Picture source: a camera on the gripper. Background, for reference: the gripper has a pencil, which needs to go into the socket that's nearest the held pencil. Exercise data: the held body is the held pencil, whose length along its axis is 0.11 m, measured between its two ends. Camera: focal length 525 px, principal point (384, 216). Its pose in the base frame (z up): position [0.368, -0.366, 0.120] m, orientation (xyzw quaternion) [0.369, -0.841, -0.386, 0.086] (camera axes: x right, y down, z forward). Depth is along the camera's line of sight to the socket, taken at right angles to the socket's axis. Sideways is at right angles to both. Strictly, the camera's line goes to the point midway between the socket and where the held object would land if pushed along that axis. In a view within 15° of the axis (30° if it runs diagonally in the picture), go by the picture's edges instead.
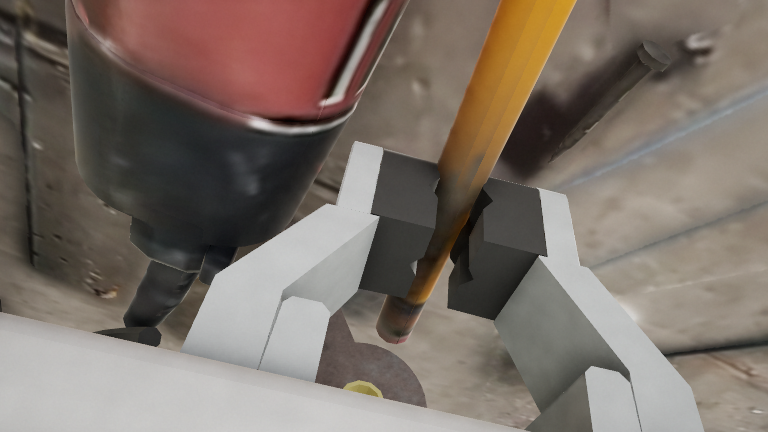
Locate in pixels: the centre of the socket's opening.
(361, 403)

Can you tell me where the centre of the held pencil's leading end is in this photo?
(391, 332)

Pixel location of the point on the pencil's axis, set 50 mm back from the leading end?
(458, 180)

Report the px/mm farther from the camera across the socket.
3.6

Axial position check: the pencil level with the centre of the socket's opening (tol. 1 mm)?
no

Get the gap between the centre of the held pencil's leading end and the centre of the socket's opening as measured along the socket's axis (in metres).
0.0321 m

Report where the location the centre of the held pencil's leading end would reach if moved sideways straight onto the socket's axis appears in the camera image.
(384, 347)

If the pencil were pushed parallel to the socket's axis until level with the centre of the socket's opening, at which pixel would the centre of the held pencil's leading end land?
(367, 389)

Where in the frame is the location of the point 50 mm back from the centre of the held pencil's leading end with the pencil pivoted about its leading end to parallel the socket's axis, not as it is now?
(455, 179)

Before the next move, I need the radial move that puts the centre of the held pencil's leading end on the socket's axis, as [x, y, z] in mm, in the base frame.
[0.9, 0.5, 4.2]

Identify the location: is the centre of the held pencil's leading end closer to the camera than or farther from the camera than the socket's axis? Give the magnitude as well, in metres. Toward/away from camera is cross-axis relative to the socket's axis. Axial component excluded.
farther, 0.0044 m

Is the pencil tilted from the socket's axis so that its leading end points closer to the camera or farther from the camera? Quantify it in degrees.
0°

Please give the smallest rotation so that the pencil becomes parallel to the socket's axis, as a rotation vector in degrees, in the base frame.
[0, 0, 1]

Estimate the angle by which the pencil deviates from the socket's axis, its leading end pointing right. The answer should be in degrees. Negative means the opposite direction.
-1

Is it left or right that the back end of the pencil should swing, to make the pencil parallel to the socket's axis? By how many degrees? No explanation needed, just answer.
left, 1°
